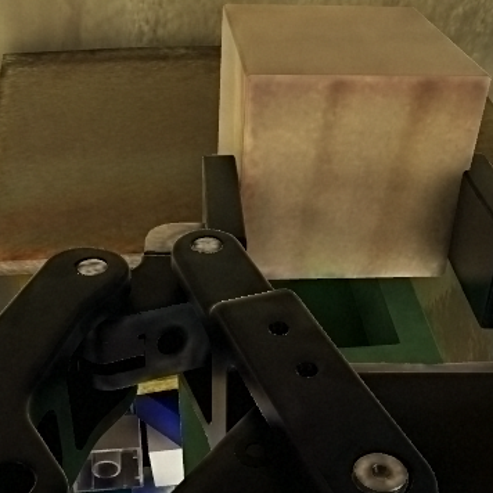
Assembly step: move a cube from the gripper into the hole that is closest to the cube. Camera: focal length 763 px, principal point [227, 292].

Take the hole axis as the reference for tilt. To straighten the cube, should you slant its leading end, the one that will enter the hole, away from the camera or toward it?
away
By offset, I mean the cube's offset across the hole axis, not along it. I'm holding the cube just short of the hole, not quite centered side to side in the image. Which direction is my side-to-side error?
Rightward.
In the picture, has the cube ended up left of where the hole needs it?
No
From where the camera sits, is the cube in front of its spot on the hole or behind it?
in front
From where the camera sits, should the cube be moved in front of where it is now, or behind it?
behind
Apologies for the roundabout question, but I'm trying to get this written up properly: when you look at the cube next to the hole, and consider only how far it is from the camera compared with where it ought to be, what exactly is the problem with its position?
It's too close to the camera
